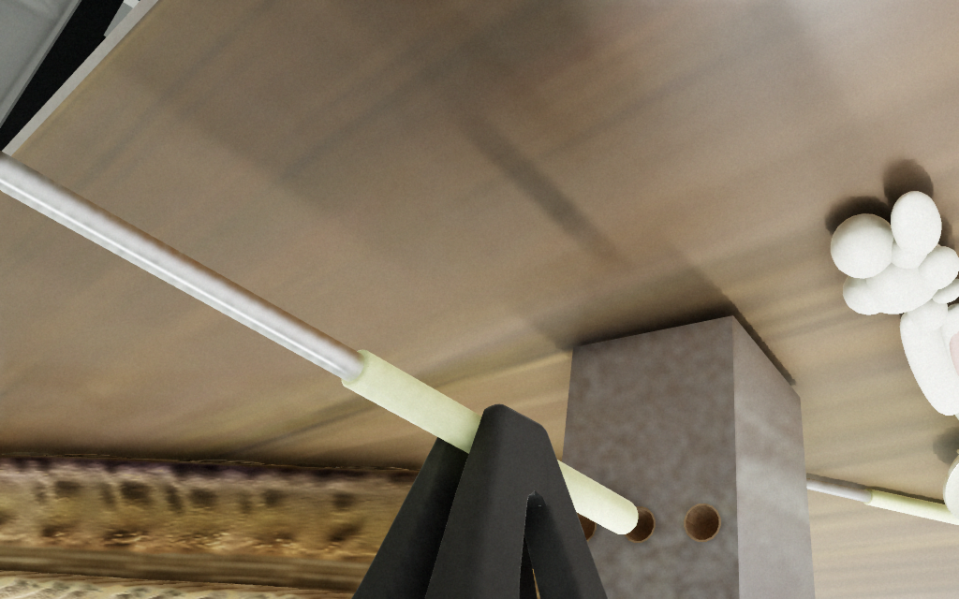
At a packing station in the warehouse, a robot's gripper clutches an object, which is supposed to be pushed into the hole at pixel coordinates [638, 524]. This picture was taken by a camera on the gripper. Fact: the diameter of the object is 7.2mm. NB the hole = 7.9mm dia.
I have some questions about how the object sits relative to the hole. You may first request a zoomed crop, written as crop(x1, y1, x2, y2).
crop(560, 409, 750, 599)
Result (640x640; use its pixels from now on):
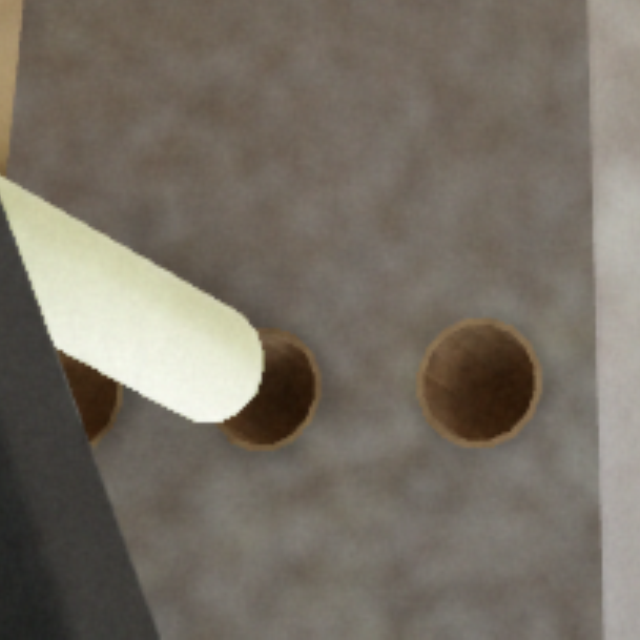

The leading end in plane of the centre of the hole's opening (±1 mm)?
No
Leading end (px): [227, 373]
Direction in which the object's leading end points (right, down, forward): [0.63, 0.47, 0.62]
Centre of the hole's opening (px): [264, 389]
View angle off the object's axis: 34°

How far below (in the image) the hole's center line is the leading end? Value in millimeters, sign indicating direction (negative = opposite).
+0.4

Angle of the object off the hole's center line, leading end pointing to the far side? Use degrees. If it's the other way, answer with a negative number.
-1

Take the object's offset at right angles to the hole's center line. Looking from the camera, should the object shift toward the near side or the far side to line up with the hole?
Far side

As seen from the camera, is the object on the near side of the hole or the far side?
near
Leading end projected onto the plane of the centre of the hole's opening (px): [372, 463]
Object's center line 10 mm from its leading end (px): [144, 327]
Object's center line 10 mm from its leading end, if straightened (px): [150, 325]
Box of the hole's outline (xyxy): [215, 334, 314, 444]
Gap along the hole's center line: 21.0 mm
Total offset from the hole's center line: 10.0 mm
